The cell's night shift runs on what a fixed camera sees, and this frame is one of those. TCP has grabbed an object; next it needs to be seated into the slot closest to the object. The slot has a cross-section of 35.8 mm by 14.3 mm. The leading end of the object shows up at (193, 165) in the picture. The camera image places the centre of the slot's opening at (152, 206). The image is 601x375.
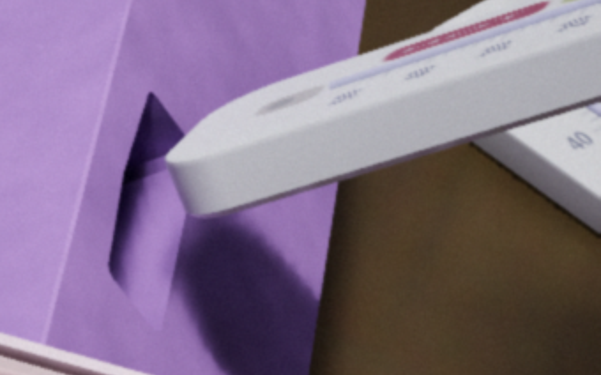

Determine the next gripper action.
Twist the object 24 deg counterclockwise, as seen from its rear end. Shift the object 3.3 mm down in the image. Then guide it straight in.
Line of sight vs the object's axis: 65 deg
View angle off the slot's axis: 63 deg
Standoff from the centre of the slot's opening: 8.2 mm
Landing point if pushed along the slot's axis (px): (140, 183)
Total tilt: 2 deg
